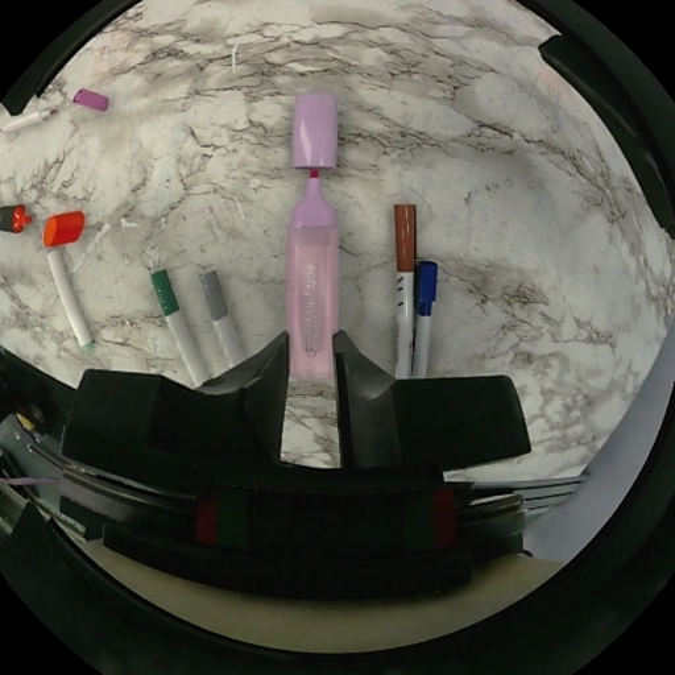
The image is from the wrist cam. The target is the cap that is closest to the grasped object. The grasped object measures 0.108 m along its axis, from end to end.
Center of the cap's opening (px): [314, 168]
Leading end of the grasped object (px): [314, 169]
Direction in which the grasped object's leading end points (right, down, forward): [0.02, -0.97, -0.26]
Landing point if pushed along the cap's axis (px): [314, 164]
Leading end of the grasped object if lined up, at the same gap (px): [314, 172]
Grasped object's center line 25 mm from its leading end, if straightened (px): [313, 217]
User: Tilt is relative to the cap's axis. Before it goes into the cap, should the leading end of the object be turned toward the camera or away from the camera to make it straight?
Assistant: toward
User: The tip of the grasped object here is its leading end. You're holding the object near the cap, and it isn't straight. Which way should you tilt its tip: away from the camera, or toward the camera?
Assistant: toward
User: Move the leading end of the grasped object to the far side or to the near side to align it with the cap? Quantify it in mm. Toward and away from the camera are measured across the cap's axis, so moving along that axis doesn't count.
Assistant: Unclear from this view: probably between 0.0 mm and 27.0 mm to the far side. A closer look or another angle would help.
